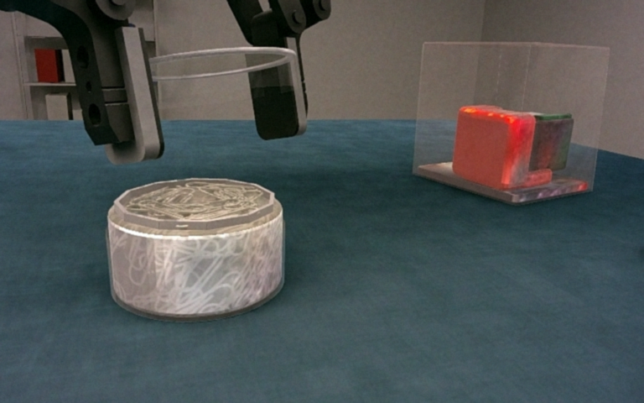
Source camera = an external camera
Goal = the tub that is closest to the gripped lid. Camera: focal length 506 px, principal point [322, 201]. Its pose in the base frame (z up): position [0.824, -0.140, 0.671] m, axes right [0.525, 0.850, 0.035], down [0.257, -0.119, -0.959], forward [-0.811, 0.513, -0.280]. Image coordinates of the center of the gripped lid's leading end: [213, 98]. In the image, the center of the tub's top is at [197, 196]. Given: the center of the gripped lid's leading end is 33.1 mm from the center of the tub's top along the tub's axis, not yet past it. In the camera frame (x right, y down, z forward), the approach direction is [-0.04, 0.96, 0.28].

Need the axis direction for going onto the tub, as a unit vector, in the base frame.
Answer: [0.00, 0.00, -1.00]

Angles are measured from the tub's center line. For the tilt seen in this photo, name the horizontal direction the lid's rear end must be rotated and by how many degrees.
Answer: Right, 8°

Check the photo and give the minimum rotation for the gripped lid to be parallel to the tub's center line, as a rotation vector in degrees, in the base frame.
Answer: [-4, 11, 0]

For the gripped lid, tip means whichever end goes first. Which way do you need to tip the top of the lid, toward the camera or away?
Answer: toward

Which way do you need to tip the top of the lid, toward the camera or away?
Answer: toward

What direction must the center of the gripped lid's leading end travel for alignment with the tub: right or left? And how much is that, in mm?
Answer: 6.4 mm left

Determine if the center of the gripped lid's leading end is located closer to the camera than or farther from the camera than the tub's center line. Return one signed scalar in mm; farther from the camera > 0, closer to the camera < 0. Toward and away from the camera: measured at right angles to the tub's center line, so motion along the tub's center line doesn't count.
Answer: 8.6

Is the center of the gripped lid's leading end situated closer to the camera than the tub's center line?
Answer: no

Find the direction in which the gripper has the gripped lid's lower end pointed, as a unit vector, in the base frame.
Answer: [0.19, 0.08, -0.98]

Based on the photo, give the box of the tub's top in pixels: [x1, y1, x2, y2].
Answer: [113, 178, 274, 221]

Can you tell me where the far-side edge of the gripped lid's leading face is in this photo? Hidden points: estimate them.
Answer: [214, 103]

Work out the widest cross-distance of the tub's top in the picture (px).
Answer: 161

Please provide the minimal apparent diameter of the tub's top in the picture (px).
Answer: 43

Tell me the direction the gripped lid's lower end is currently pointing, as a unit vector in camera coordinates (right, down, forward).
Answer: [0.13, 0.98, 0.16]

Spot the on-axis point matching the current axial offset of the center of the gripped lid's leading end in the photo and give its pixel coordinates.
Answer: [194, 100]

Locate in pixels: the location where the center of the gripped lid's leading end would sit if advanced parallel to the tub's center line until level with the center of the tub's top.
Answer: [216, 189]
